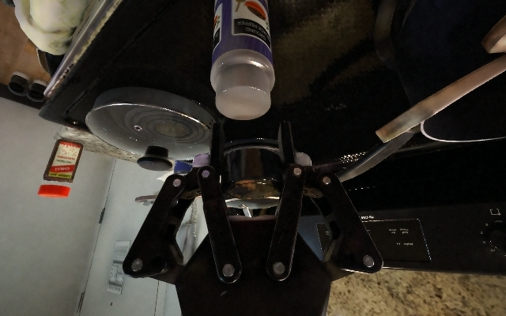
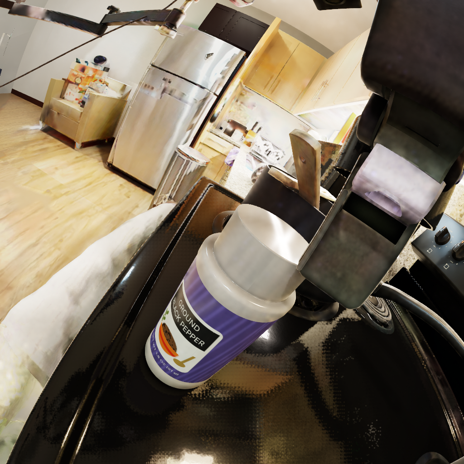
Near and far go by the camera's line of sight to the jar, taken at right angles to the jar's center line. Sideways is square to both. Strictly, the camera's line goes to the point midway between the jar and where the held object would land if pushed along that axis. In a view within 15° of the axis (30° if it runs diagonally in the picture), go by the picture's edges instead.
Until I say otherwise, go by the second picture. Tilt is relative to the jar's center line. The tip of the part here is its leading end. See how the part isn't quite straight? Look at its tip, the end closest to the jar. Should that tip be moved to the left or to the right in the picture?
Left

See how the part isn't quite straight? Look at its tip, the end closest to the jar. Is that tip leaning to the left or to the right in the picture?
Right

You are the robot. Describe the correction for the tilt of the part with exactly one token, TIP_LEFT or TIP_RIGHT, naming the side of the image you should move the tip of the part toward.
TIP_LEFT

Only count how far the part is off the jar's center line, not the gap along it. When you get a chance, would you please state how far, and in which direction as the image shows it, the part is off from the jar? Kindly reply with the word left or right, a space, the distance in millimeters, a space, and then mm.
right 23.4 mm

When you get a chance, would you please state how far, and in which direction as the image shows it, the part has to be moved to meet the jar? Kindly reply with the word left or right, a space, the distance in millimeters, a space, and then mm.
left 23.4 mm

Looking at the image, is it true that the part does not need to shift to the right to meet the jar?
Yes
